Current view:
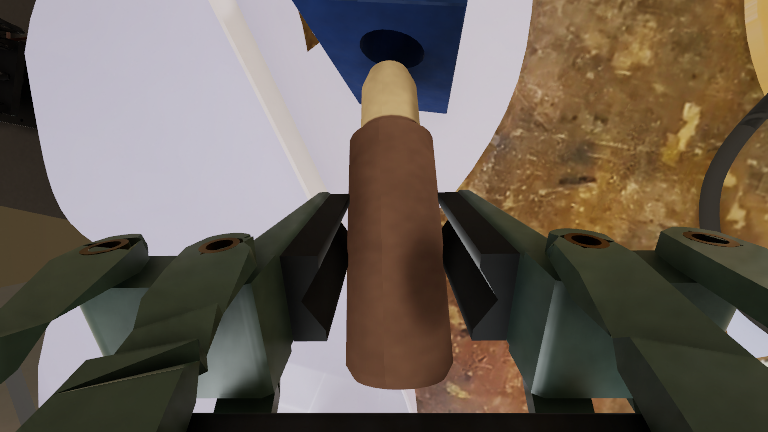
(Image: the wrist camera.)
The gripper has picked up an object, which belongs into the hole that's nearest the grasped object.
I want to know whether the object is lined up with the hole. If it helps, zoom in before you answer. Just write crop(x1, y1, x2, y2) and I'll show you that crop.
crop(240, 0, 550, 310)
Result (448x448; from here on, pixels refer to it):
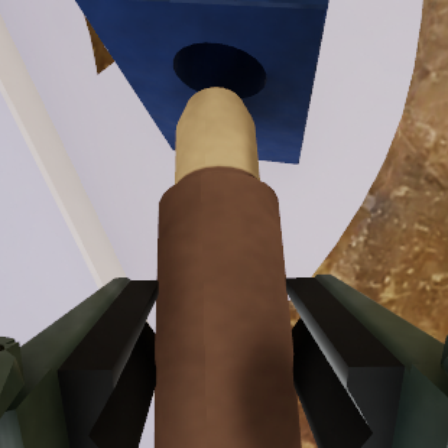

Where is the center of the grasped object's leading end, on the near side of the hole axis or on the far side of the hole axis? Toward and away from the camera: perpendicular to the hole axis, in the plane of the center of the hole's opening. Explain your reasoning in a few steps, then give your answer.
Leading end at (214, 108), hole at (219, 74)
Gap along the axis ≈ 8.5 mm
Pushed straight in, it lands at (219, 80)
Its miss has a component of 6.5 px to the far side
Scale that way ≈ 1.82 px/mm
Offset = 6.5 / 1.82 = 3.6 mm
=> far side

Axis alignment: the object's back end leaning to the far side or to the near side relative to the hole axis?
near side

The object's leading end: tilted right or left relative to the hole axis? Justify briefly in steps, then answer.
Leading end at (214, 108)
50 mm back along its center line: (220, 258)
If it were straight, that would be at (187, 268)
The difference has a component of 28.0 px right
At about 3.39 px/mm, that's 28.0 / 3.39 = 8.3 mm
Its back end leans asin(8.3 / 50) = 10° that way, so its leading end points left
=> left

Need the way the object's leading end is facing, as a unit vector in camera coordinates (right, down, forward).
[-0.03, -0.96, 0.27]

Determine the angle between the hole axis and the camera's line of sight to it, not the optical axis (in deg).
61

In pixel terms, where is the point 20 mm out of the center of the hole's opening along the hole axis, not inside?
(208, 141)
